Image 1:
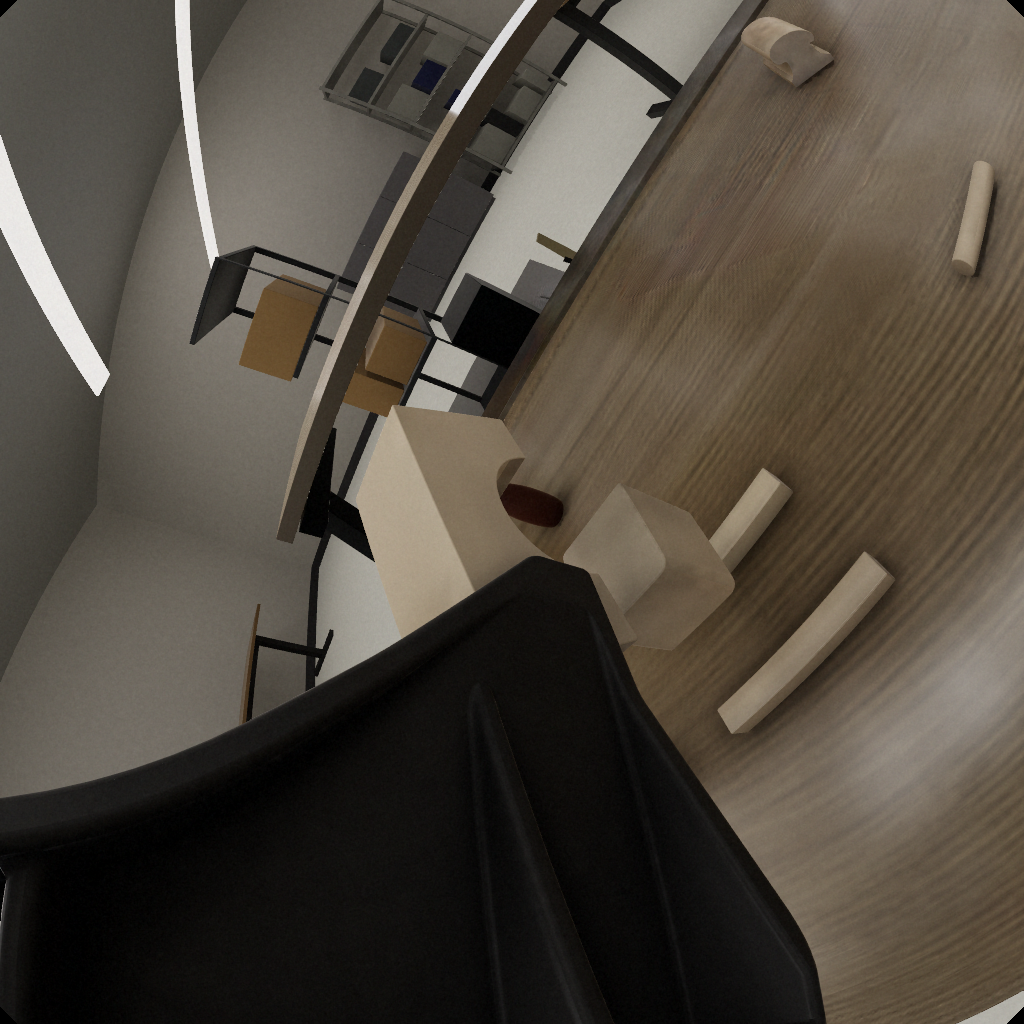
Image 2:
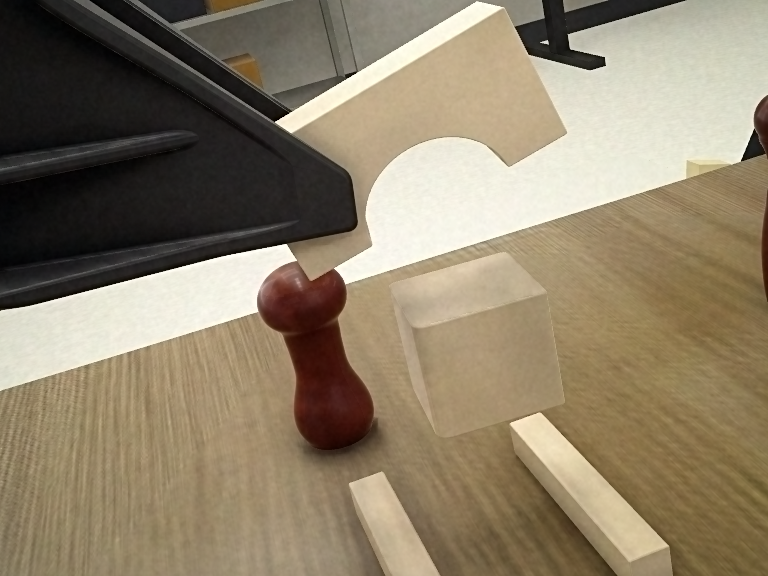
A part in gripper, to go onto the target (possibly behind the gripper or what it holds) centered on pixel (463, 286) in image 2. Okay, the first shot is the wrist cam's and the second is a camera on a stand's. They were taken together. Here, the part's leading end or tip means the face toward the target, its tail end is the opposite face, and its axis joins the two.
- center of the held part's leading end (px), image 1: (528, 556)
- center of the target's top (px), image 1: (607, 559)
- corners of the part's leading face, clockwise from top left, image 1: (501, 419), (639, 639), (556, 707), (454, 501)
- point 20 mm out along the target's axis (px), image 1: (542, 541)
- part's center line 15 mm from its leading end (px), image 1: (471, 560)
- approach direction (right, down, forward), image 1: [0.84, 0.26, 0.47]
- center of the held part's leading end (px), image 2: (428, 193)
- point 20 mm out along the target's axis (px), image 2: (446, 205)
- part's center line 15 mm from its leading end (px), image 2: (395, 135)
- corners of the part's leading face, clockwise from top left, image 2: (309, 244), (535, 112), (568, 133), (310, 282)
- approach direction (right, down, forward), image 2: [0.22, 0.89, 0.39]
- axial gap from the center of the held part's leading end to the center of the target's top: 22.8 mm
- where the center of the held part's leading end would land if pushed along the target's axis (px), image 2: (448, 284)
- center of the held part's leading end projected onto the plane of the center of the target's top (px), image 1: (603, 576)
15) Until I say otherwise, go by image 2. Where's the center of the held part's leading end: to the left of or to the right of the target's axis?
left
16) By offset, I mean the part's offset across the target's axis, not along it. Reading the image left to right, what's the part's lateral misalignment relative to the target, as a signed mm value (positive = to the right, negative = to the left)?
-3.2 mm
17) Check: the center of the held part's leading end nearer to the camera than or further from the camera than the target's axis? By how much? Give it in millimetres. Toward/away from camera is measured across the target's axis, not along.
further, 2.8 mm
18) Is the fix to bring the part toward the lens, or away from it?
Toward the lens, 2.8 mm.
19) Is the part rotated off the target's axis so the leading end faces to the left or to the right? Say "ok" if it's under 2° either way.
right
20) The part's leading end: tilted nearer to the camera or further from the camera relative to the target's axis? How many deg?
nearer, 2.1°
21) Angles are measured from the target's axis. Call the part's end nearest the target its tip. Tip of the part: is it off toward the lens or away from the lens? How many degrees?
Toward the lens, 2.1°
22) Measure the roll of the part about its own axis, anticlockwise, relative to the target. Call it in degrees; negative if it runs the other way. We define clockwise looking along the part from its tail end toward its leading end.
-4.7
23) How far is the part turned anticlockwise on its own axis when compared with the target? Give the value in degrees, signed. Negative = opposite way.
-4.7
